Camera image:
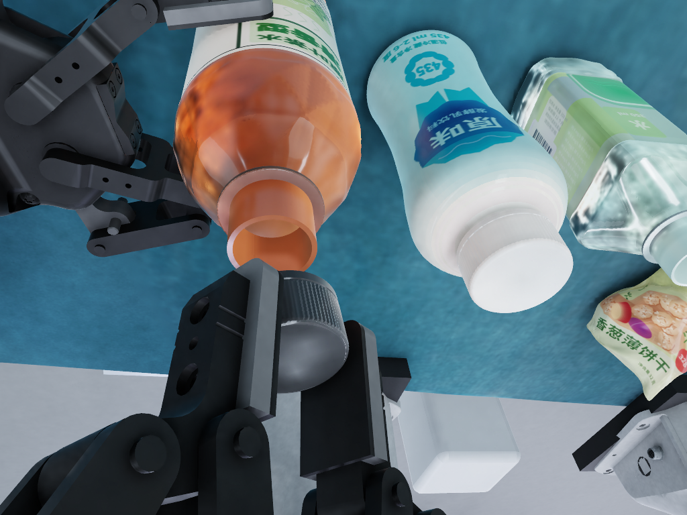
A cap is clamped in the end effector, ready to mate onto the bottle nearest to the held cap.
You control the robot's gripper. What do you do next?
Tilt the cap's tail end 5° left, pivoting on its leading end. Move the cap 2.3 mm left and 8.7 mm towards the camera. Then push it straight on.

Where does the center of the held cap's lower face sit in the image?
(283, 310)

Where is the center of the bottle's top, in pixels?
(272, 250)

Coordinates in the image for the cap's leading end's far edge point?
(284, 344)

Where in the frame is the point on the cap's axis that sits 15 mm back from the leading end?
(290, 354)

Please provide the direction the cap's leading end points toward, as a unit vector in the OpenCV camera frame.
[-0.20, -0.66, 0.72]

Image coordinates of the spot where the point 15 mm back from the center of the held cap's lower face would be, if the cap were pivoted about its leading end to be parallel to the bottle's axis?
(285, 355)

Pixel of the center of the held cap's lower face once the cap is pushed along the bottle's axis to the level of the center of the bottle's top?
(281, 271)
